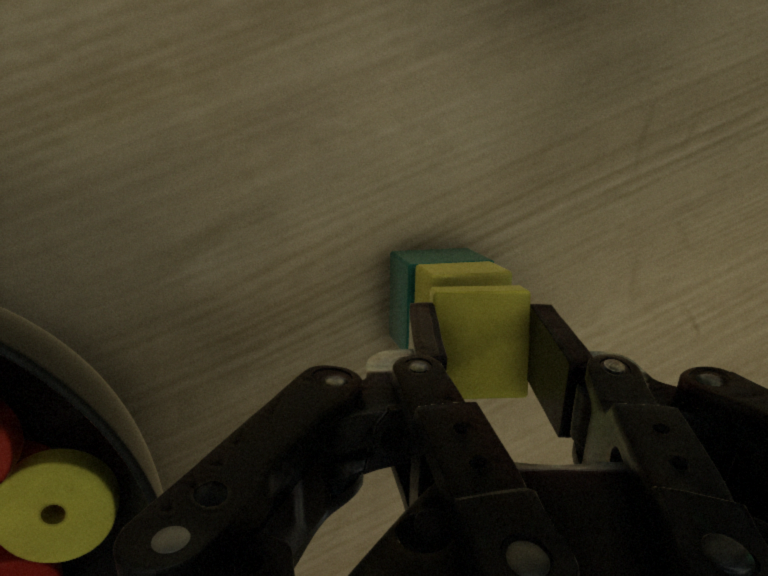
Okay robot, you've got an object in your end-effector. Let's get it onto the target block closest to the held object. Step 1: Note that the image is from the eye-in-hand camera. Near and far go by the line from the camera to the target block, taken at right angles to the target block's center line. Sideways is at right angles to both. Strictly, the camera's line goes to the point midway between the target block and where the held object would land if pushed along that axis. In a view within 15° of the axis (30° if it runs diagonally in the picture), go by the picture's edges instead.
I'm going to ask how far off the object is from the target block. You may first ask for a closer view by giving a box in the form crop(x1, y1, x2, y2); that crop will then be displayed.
crop(360, 200, 580, 420)
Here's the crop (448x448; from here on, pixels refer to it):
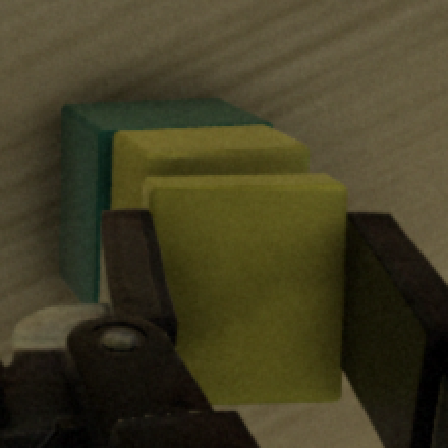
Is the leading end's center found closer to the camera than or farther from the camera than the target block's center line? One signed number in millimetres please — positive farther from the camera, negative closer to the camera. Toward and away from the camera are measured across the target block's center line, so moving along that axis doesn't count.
-0.8
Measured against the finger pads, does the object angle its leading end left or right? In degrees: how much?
0 degrees
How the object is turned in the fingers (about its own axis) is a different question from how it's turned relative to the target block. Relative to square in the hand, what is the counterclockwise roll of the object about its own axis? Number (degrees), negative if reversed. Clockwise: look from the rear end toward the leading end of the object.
+1
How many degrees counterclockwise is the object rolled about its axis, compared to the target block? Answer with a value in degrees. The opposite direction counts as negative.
+1
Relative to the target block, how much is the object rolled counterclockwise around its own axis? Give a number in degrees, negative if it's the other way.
+1
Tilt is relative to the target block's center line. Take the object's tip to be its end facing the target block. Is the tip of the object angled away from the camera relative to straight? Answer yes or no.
yes
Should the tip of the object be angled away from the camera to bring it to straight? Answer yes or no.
no
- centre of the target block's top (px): (225, 249)
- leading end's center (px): (233, 279)
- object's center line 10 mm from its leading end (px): (247, 296)
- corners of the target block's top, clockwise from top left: (145, 153), (314, 145), (298, 336), (137, 352)
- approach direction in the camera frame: [-0.26, -0.26, 0.93]
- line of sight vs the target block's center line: 30 degrees
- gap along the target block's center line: 9.0 mm
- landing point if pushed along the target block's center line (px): (210, 260)
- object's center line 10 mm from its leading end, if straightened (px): (262, 303)
